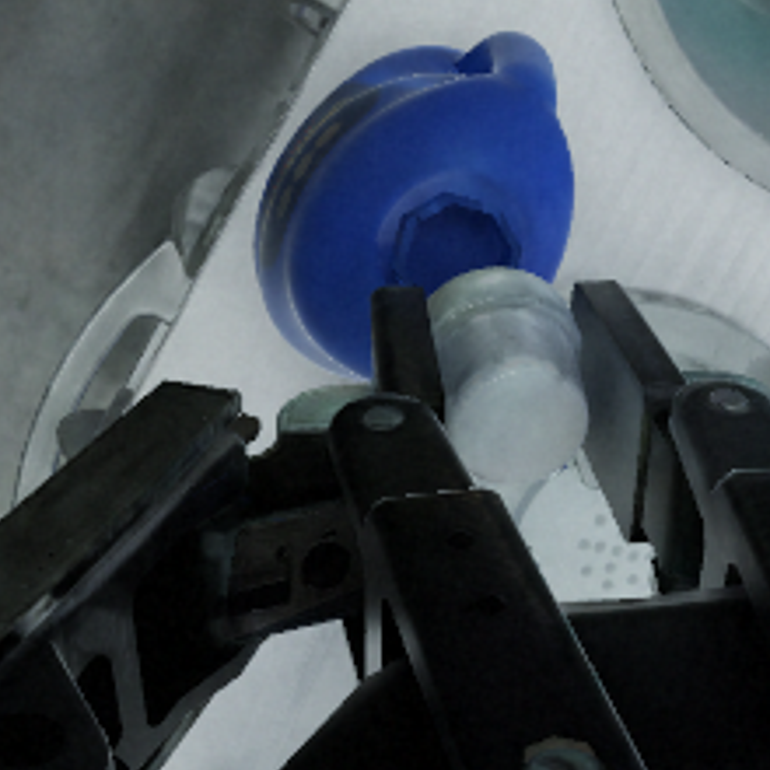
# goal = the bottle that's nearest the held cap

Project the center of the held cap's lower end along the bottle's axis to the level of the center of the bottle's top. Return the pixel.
(482, 332)

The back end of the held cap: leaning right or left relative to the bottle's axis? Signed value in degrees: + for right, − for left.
-2

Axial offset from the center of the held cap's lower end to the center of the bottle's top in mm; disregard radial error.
Unclear when looking along the axis: about 0 to 14 mm. A look from the side would settle it.

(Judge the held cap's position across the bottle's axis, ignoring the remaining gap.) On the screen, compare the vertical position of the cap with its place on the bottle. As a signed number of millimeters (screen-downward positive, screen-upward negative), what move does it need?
-11.3 mm

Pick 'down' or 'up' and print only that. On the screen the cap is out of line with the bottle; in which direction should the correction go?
up

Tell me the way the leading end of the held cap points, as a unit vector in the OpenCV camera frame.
[-0.06, -0.40, 0.91]

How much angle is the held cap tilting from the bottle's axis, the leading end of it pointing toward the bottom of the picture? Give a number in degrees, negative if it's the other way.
-19

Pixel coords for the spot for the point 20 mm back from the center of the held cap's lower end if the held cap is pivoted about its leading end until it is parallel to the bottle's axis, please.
(523, 368)

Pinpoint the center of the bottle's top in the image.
(459, 258)

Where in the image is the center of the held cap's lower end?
(491, 340)

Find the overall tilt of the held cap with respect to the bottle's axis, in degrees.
19°
